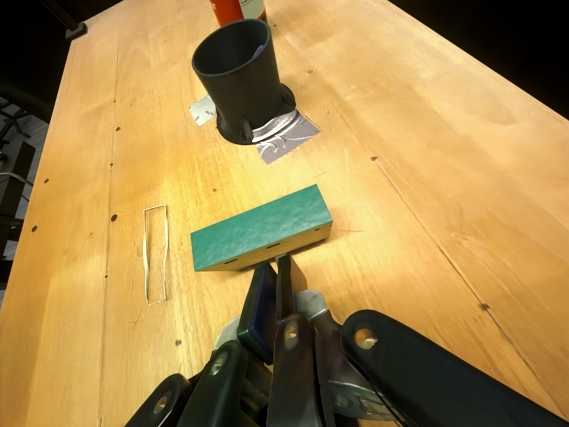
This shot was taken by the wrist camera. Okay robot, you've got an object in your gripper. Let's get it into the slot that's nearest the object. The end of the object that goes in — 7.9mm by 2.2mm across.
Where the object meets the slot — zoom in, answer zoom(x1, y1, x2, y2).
zoom(220, 180, 320, 280)
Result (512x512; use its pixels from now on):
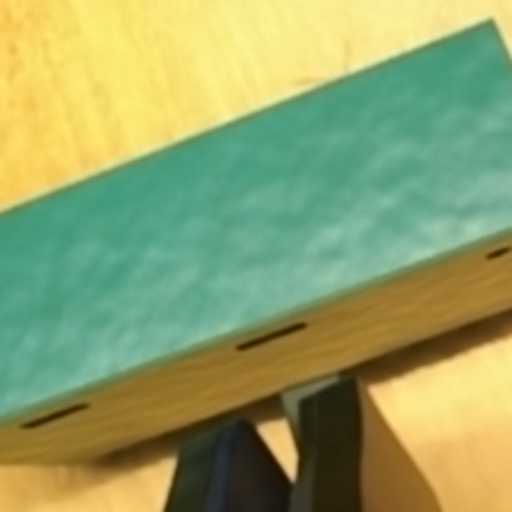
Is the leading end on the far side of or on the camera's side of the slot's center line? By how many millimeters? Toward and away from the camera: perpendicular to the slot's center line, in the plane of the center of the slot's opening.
3.7 mm to the camera's side
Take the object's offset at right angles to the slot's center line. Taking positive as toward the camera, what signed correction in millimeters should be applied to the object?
-3.7 mm
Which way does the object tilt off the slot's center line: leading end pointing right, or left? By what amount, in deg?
1 degree right
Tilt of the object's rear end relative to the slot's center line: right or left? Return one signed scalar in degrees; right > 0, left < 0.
-1
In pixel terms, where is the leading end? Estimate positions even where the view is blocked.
(309, 379)
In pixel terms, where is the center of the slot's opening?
(271, 336)
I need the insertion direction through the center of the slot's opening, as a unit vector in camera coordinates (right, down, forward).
[-0.30, -0.88, 0.37]
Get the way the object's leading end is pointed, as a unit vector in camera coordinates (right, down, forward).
[-0.29, -0.87, 0.39]
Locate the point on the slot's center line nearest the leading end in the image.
(287, 391)
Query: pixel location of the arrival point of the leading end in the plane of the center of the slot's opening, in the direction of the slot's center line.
(292, 323)
